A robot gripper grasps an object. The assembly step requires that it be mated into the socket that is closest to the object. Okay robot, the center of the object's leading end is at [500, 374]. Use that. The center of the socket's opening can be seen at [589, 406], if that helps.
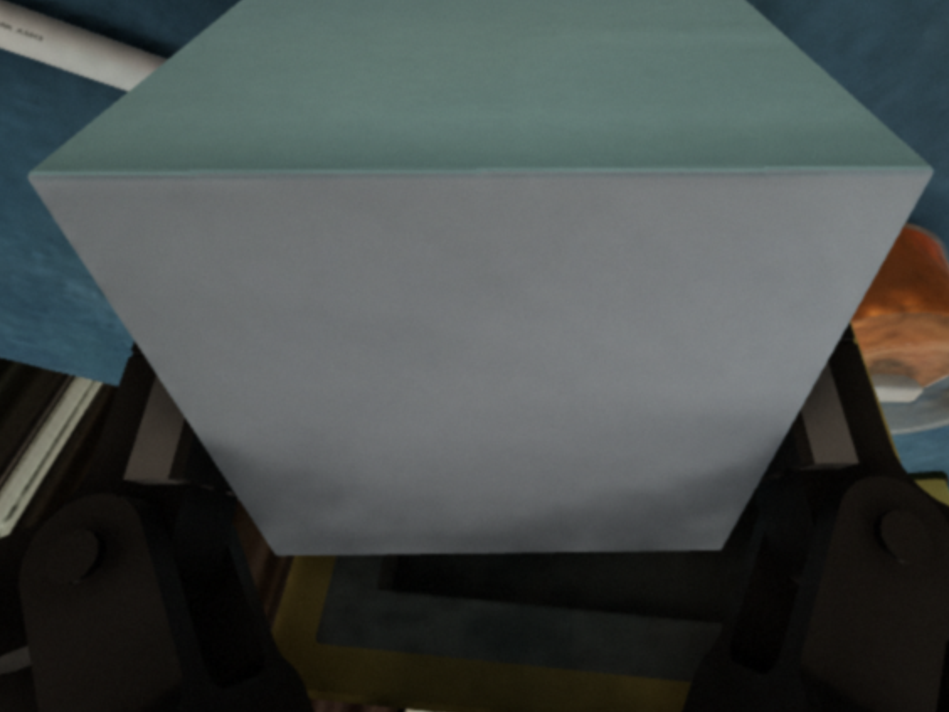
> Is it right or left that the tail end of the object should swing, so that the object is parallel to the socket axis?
Right
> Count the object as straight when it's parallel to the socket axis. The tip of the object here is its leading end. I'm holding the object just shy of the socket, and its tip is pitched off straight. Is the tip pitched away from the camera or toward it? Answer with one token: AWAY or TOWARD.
TOWARD
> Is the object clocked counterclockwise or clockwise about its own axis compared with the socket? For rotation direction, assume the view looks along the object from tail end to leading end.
Counterclockwise
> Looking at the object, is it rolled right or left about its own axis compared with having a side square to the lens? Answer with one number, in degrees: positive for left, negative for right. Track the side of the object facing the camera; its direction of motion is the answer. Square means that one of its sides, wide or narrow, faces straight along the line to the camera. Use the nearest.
2
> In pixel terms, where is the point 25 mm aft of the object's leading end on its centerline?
[498, 284]
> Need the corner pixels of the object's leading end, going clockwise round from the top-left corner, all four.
[362, 263], [640, 261], [722, 551], [274, 557]
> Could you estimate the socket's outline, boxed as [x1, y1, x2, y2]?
[376, 260, 811, 632]
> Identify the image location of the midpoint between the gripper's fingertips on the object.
[496, 236]
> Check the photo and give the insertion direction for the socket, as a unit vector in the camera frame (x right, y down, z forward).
[-0.01, 0.64, 0.77]
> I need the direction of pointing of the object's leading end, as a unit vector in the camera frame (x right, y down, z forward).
[0.00, 0.77, 0.64]
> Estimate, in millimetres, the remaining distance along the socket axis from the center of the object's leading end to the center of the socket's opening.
10.1 mm
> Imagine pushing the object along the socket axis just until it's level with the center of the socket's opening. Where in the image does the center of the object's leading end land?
[501, 395]
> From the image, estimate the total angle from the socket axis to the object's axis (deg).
11
